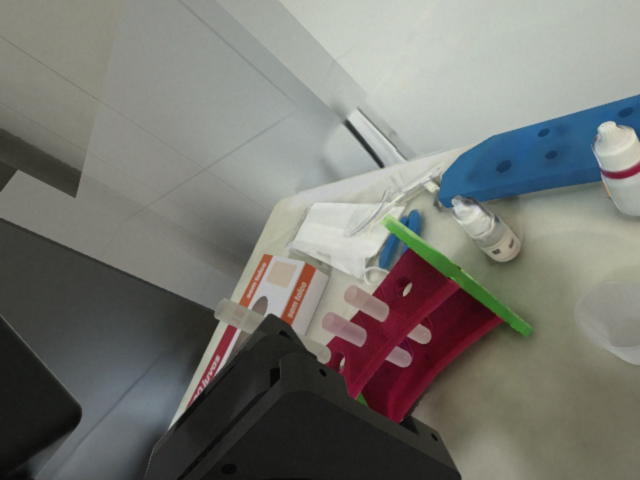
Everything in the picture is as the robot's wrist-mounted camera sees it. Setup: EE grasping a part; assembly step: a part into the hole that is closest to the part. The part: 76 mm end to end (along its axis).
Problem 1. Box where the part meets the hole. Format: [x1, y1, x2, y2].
[280, 300, 380, 400]
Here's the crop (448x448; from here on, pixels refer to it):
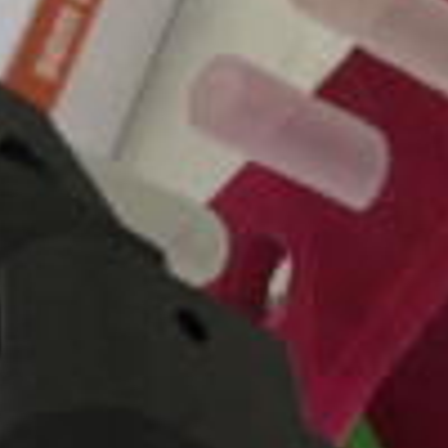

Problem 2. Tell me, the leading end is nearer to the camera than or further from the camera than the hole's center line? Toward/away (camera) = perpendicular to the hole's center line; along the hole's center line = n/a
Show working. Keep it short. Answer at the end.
Leading end at x=217, y=258, hole at x=254, y=275
Gap along the axis ≈ 10.0 mm
Pushed straight in, it lands at x=268, y=281
Its miss has a component of 15.1 px nearer to the camera
Scale that way ≈ 4.86 px/mm
Offset = 15.1 / 4.86 = 3.1 mm
Final answer: nearer

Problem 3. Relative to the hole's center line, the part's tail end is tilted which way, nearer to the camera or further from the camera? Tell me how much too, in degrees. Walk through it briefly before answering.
Leading end at x=217, y=258
10 mm back along its center line: x=163, y=233
If it were straight, that would be at x=163, y=235
The difference has a component of 0.8 px further from the camera
At about 4.7 px/mm, that's 0.8 / 4.7 = 0.2 mm
Its tail end leans asin(0.2 / 10) = 1° that way, so its leading end points nearer to the camera
Final answer: further, 1 degree

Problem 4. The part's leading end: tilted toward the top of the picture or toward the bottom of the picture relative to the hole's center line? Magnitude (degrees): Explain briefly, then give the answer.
Leading end at x=217, y=258
10 mm back along its center line: x=163, y=233
If it were straight, that would be at x=163, y=235
The difference has a component of 1.1 px toward the top of the picture
At about 7.9 px/mm, that's 1.1 / 7.9 = 0.1 mm
Its tail end leans asin(0.1 / 10) = 1° that way, so its leading end points toward the bottom of the picture
Final answer: down, 1 degree
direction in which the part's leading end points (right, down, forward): [0.72, 0.49, 0.48]
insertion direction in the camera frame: [0.72, 0.48, 0.50]
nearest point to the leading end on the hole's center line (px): x=203, y=253
